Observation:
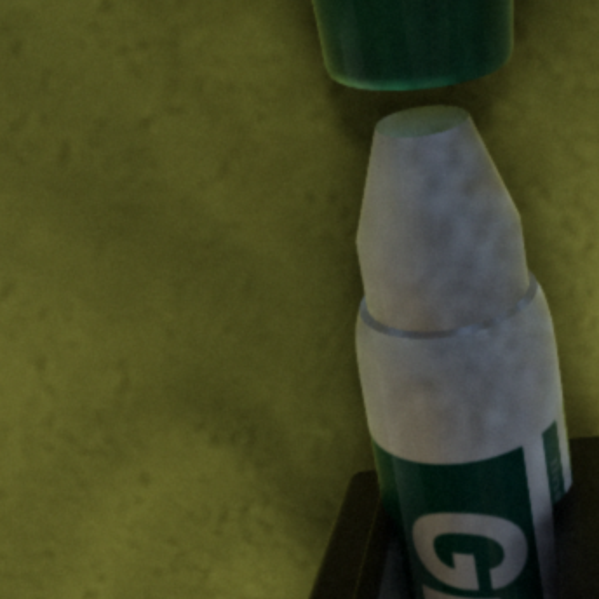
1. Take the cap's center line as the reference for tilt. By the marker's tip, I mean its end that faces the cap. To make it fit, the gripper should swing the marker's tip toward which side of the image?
Right

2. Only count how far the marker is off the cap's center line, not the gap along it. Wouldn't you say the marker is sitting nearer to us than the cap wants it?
Yes

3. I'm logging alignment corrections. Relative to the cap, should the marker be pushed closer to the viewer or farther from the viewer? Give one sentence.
It should be pushed farther from the viewer.
